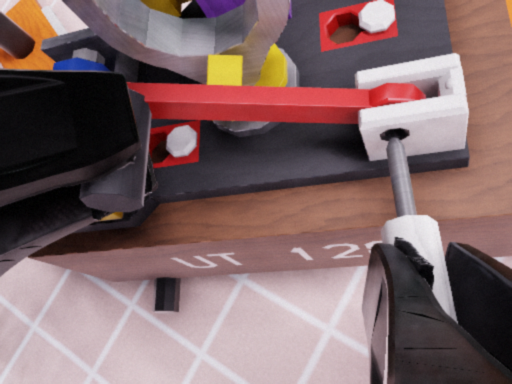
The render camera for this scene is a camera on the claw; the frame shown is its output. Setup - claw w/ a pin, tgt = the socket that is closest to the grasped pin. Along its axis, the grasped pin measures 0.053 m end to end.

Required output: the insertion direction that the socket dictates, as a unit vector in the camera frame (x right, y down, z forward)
[0.00, -0.94, 0.35]

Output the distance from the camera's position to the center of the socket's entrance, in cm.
14.4 cm

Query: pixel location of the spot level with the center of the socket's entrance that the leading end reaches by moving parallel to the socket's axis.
[393, 135]

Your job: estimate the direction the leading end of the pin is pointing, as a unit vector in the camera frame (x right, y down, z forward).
[-0.01, -0.89, 0.46]

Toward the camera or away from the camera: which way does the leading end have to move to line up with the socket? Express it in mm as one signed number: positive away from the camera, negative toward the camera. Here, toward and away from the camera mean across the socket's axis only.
0

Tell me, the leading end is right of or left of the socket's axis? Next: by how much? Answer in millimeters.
0 mm

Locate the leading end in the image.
[393, 139]

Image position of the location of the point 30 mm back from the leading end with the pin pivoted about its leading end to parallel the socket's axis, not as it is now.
[404, 243]

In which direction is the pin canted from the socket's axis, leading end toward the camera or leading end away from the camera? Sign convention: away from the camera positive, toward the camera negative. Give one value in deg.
6

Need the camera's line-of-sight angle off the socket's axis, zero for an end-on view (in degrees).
64 degrees

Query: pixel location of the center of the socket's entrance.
[394, 134]

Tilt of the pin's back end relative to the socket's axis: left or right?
right

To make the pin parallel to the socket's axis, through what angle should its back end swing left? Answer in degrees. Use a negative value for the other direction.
3

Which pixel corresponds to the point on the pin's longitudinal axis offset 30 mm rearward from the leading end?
[410, 239]

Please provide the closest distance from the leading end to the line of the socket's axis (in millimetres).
0 mm
